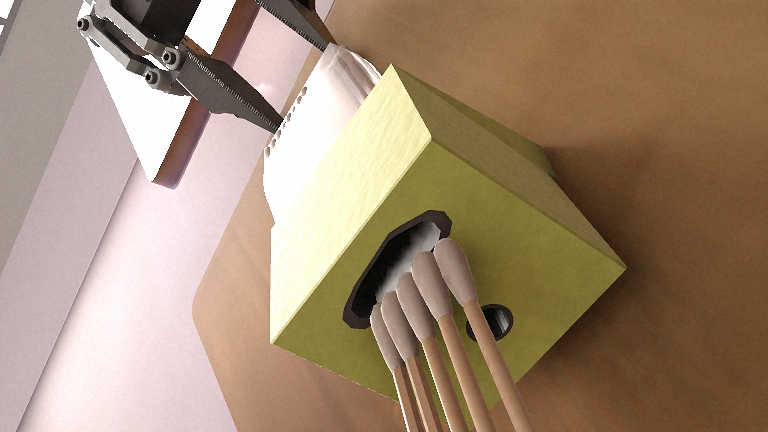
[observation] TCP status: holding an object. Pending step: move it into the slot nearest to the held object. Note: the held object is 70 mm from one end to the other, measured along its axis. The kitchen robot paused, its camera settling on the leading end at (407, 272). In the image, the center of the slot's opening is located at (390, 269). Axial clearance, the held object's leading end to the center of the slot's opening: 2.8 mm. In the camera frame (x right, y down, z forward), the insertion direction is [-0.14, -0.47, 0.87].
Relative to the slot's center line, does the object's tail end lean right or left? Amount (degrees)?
Right, 1°

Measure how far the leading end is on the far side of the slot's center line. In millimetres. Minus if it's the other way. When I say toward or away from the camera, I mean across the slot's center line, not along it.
-0.3

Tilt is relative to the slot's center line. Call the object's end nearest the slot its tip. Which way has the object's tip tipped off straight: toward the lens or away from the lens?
Toward the lens, by 12°.

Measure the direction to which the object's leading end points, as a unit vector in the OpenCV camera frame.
[-0.21, -0.62, 0.75]

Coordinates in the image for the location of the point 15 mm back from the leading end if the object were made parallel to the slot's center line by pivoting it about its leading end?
(425, 331)

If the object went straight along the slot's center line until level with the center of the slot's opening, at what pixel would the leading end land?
(404, 263)
